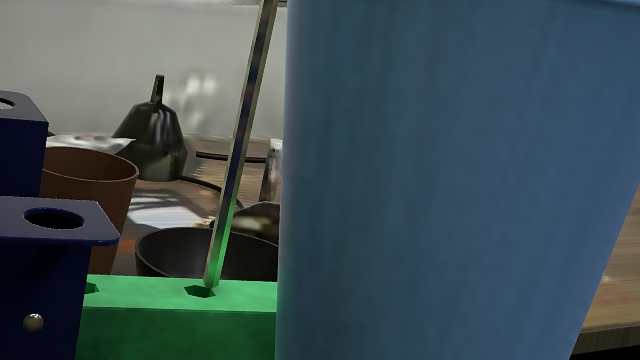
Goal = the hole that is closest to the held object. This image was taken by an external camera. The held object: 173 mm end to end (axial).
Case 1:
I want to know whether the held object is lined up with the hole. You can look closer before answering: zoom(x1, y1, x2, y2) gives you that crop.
zoom(130, 210, 280, 360)
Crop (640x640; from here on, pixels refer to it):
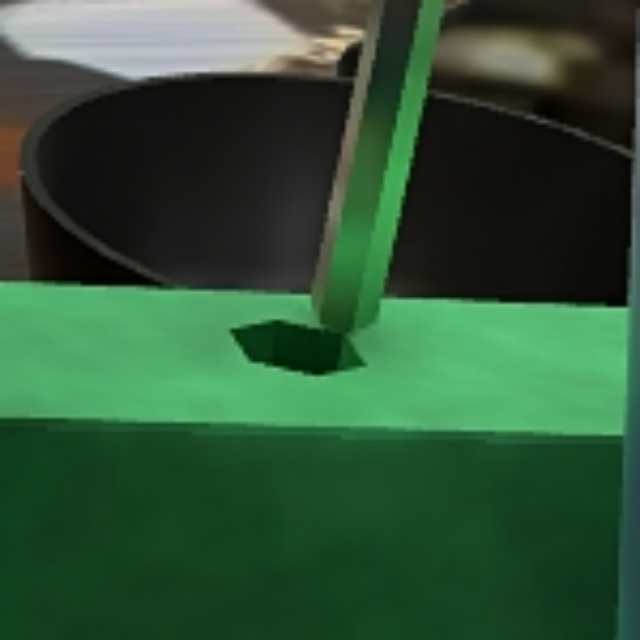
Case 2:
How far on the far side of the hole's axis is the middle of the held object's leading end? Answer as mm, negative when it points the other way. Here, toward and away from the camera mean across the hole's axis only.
+5.0
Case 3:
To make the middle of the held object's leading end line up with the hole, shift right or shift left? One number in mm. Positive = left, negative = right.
+2.5
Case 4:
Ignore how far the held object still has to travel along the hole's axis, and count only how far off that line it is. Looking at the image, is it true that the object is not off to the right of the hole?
No
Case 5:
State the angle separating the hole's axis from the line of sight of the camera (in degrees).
68°
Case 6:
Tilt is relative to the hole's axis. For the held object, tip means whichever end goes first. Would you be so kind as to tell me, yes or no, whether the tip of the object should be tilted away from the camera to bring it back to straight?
No
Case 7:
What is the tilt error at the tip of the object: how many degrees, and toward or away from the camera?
4° away from the camera
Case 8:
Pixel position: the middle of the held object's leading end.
(341,322)
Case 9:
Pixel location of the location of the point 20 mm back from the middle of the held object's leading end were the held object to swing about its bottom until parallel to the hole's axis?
(393,37)
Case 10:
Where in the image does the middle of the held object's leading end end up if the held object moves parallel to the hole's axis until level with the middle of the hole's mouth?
(340,326)
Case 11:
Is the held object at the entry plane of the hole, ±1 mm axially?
Yes
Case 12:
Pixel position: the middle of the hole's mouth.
(297,347)
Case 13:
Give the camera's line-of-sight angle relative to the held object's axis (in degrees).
65°
